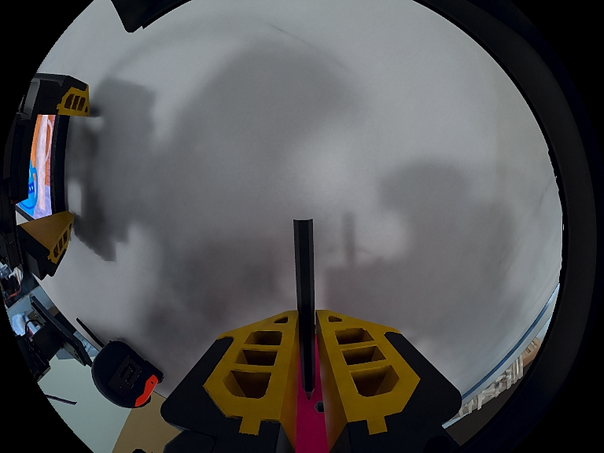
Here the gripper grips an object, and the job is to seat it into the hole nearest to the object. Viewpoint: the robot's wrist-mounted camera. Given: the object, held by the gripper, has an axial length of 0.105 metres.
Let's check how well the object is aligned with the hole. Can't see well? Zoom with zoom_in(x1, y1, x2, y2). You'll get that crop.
zoom_in(270, 350, 370, 450)
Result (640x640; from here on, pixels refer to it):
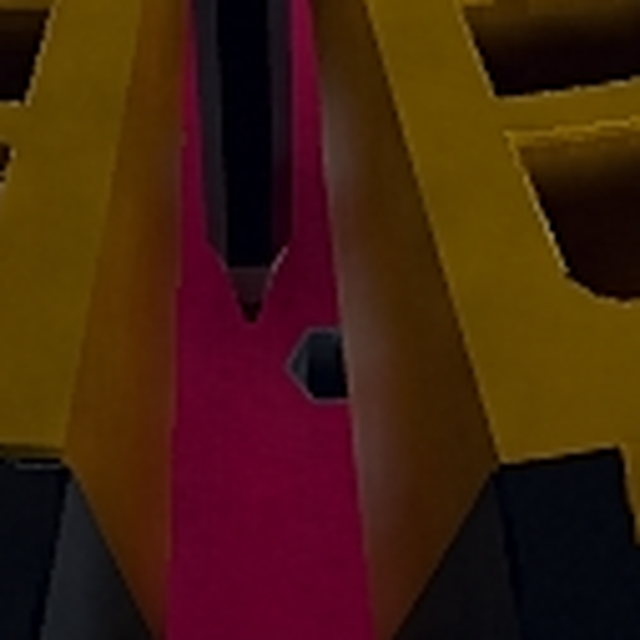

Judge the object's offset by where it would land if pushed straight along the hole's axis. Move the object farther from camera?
No

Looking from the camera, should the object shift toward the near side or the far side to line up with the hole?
Near side

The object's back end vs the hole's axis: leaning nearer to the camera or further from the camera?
further

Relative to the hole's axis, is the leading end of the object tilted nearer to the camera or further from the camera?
nearer

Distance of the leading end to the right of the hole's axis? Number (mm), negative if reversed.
-8.1

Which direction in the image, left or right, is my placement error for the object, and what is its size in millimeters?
Left, 8.1 mm

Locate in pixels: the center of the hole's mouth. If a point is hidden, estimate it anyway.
(336, 363)

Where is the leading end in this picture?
(251, 318)

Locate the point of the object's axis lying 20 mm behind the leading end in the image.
(247, 190)

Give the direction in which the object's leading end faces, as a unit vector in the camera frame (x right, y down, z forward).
[0.04, 0.99, 0.14]

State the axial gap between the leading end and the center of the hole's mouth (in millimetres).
4.8

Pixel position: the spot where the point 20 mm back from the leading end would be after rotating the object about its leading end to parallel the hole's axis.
(250, 220)

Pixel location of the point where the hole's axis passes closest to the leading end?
(339, 344)

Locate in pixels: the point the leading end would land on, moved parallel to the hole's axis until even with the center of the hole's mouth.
(251, 338)
